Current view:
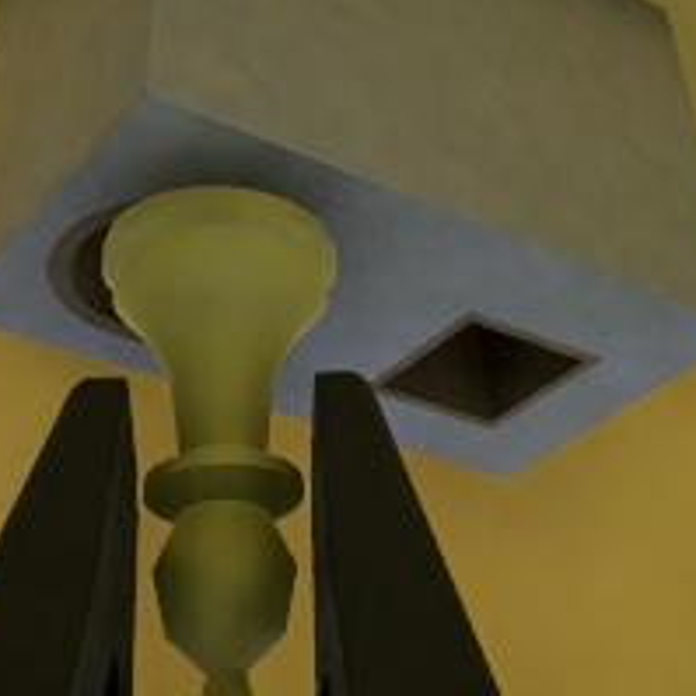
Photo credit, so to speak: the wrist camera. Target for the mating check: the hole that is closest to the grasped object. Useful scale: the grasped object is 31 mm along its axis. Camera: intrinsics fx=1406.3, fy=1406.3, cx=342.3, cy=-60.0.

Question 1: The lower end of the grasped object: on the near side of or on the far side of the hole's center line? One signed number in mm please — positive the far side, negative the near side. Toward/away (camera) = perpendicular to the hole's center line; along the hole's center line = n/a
-8.2
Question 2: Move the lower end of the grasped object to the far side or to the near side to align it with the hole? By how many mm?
8.2 mm to the far side
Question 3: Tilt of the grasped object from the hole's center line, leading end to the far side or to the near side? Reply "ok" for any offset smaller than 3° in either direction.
ok
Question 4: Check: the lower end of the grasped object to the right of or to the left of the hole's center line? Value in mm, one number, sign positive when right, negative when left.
2.1
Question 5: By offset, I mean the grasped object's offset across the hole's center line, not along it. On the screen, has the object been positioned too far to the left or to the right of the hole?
It has been positioned too far to the right.
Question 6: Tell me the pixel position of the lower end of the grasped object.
[220, 248]
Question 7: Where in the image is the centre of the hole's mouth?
[191, 277]
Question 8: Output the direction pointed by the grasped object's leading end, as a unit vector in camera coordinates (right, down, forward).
[-0.05, -0.71, 0.71]
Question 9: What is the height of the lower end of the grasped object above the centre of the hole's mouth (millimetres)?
2.7
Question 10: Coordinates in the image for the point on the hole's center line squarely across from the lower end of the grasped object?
[190, 308]
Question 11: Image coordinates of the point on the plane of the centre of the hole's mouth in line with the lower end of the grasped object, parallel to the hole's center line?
[221, 216]
